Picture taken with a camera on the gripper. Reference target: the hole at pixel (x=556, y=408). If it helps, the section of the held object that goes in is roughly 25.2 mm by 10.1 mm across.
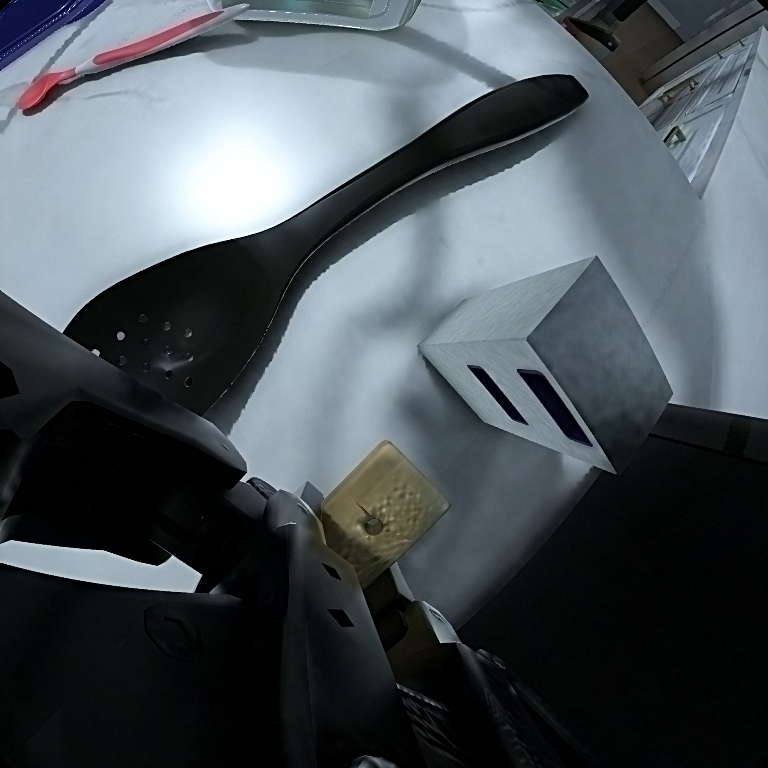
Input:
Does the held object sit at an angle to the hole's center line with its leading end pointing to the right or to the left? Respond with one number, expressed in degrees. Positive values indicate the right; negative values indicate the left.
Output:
0
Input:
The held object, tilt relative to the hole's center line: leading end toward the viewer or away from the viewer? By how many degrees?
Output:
1 degree away
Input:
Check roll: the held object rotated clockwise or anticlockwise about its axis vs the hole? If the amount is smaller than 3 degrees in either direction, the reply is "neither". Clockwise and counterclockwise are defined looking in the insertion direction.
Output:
anticlockwise
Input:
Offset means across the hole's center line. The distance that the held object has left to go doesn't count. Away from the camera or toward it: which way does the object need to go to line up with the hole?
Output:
toward
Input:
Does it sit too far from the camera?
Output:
Yes.
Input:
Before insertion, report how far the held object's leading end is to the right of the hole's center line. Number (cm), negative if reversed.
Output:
-1.6
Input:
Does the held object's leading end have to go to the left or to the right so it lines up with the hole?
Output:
right
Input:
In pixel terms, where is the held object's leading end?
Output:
(419, 470)
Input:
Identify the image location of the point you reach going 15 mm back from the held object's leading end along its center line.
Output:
(380, 508)
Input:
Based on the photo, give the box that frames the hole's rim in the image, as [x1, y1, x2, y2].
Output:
[518, 372, 591, 444]
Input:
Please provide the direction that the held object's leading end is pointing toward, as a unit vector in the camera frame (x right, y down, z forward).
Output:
[0.71, -0.70, 0.09]
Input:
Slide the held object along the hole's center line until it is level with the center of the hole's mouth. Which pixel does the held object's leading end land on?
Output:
(512, 372)
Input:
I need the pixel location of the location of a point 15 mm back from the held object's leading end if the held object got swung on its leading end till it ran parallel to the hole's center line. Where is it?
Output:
(380, 508)
